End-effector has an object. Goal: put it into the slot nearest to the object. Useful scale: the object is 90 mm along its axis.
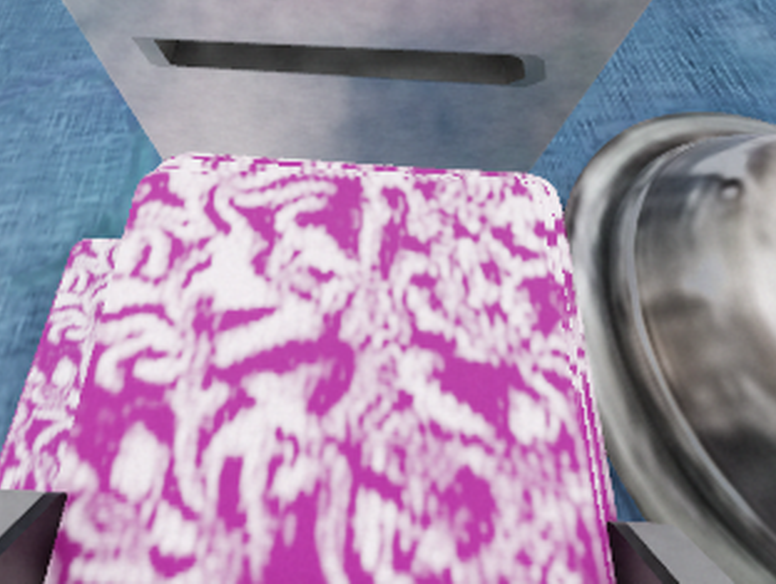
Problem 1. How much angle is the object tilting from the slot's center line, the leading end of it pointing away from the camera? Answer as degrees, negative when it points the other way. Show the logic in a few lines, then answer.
If it were straight, the object would be seen about 68° from end-on
It's seen about 70° from end-on
Its rear end leans 70 - 68 = 2° away from the camera, so its leading end points toward the camera
=> -2

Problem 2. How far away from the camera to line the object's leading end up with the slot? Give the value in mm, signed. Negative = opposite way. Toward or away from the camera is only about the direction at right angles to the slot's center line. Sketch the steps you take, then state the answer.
Leading end at [356, 165], slot at [342, 61]
Gap along the axis ≈ 18.5 mm
Pushed straight in, it lands at [361, 61]
Its miss has a component of 0.4 px toward the camera
Scale that way ≈ 3.07 px/mm
Offset = 0.4 / 3.07 = 0.1 mm
=> +0.1
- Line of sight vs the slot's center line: 58°
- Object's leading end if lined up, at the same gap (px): [334, 164]
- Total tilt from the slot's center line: 2°
